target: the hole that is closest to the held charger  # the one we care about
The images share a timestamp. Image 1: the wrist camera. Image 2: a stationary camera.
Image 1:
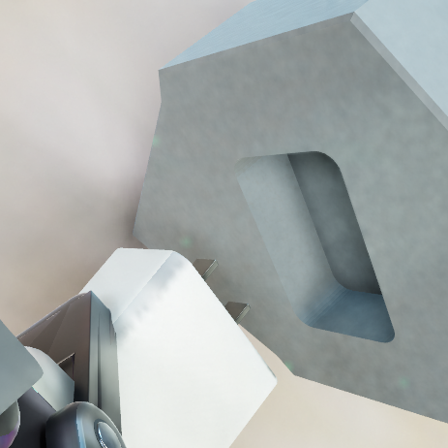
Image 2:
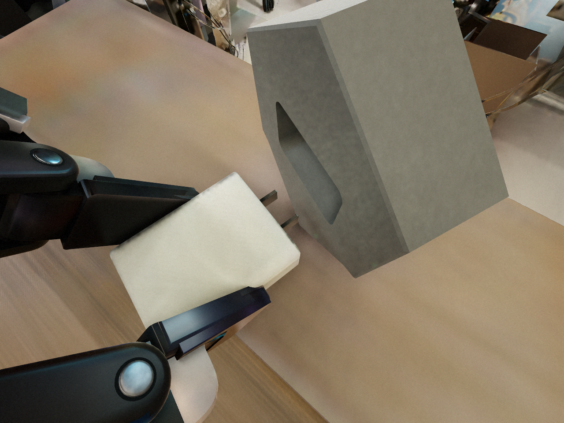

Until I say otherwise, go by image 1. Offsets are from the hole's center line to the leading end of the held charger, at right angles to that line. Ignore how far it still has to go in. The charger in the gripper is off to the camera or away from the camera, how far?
Away from the camera, 16 mm.
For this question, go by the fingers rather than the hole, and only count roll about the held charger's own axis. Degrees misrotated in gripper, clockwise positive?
+2°
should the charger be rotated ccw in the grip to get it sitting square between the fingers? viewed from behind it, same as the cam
yes
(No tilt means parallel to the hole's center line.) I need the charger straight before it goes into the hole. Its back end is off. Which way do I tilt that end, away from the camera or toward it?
Toward the camera.
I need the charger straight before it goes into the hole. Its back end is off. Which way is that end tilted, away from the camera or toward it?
Away from the camera.
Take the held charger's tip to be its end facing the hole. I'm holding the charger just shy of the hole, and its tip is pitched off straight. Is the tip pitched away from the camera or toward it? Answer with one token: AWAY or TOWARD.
TOWARD
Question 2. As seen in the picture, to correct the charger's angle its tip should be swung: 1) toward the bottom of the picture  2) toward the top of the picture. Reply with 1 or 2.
1
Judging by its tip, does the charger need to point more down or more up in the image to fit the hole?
down
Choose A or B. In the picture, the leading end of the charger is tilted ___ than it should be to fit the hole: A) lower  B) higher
B
